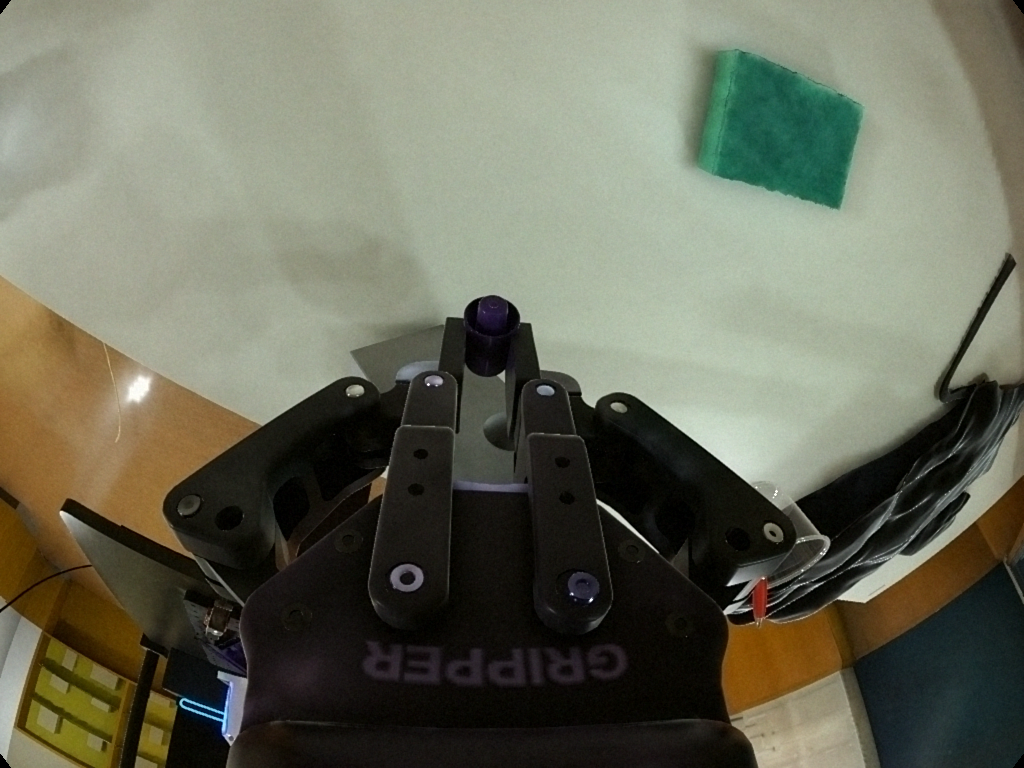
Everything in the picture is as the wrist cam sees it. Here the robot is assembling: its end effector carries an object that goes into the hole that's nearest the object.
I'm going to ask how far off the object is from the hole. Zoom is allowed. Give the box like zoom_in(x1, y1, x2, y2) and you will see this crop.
zoom_in(310, 210, 570, 470)
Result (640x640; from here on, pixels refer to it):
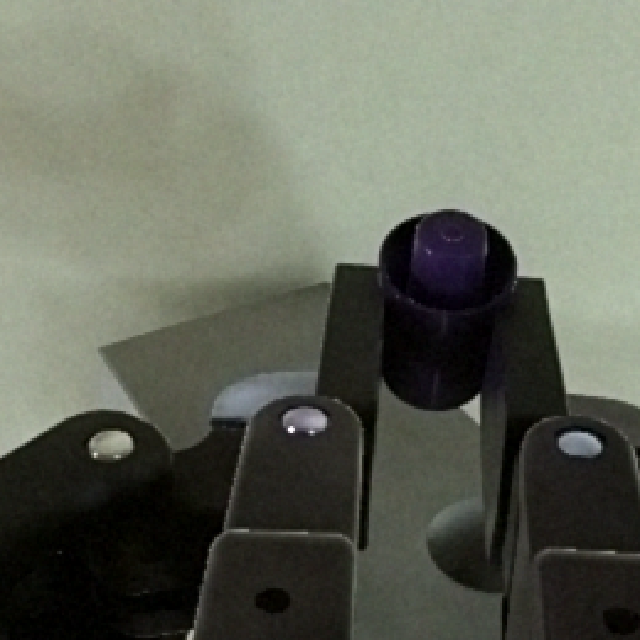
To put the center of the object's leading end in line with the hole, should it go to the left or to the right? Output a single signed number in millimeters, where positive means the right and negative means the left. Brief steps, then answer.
Leading end at (434, 367), hole at (493, 543)
Gap along the axis ≈ 31.1 mm
Pushed straight in, it lands at (417, 517)
Its miss has a component of 79.1 px to the left
Scale that way ≈ 6.02 px/mm
Offset = 79.1 / 6.02 = 13.1 mm
Final answer: 13.1
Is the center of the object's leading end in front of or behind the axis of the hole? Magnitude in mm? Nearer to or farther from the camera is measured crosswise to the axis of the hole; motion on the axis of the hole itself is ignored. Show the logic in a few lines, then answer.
Leading end at (434, 367), hole at (493, 543)
Gap along the axis ≈ 31.1 mm
Pushed straight in, it lands at (417, 517)
Its miss has a component of 15.0 px away from the viewer
Scale that way ≈ 4.21 px/mm
Offset = 15.0 / 4.21 = 3.6 mm
Final answer: Behind, 3.6 mm
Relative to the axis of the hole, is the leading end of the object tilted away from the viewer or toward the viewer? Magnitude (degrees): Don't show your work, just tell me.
Away, 17°
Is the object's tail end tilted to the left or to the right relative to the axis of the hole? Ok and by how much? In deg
Right, 1°
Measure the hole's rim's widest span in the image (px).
135 px
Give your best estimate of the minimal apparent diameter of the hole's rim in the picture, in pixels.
95 px
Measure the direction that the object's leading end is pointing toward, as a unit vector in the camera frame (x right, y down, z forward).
[-0.13, 0.55, 0.83]
